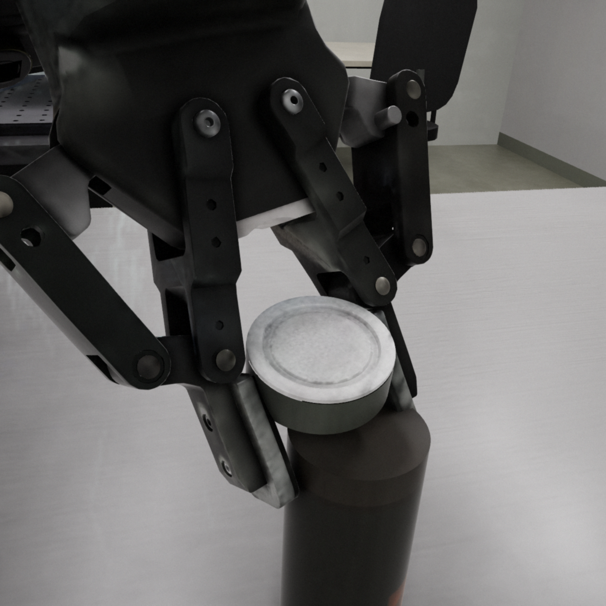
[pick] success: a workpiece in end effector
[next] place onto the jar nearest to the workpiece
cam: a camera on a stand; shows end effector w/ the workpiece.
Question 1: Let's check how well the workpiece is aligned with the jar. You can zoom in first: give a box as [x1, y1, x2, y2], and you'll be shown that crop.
[80, 236, 450, 606]
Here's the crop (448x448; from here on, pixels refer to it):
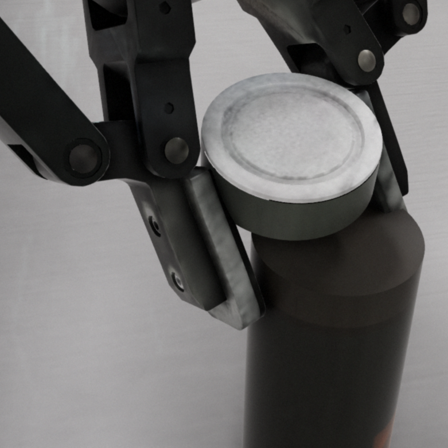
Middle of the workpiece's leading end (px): (287, 170)
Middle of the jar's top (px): (337, 234)
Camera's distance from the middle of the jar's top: 18.3 cm
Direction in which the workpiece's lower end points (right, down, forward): [-0.07, 0.76, 0.65]
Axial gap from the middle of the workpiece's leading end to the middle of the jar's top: 13 mm
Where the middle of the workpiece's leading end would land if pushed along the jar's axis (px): (284, 213)
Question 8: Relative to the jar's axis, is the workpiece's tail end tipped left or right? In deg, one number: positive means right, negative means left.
2
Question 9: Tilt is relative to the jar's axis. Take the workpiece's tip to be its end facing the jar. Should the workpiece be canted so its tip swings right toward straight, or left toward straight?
Right
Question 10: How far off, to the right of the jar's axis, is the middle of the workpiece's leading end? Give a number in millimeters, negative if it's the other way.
-13
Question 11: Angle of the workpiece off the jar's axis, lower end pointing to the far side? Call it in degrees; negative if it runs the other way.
12
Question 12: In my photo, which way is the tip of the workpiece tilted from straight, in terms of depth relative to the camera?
Away from the camera
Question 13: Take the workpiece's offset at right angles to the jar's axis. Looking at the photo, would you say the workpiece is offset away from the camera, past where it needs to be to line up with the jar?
Yes
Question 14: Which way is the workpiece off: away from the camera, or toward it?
away
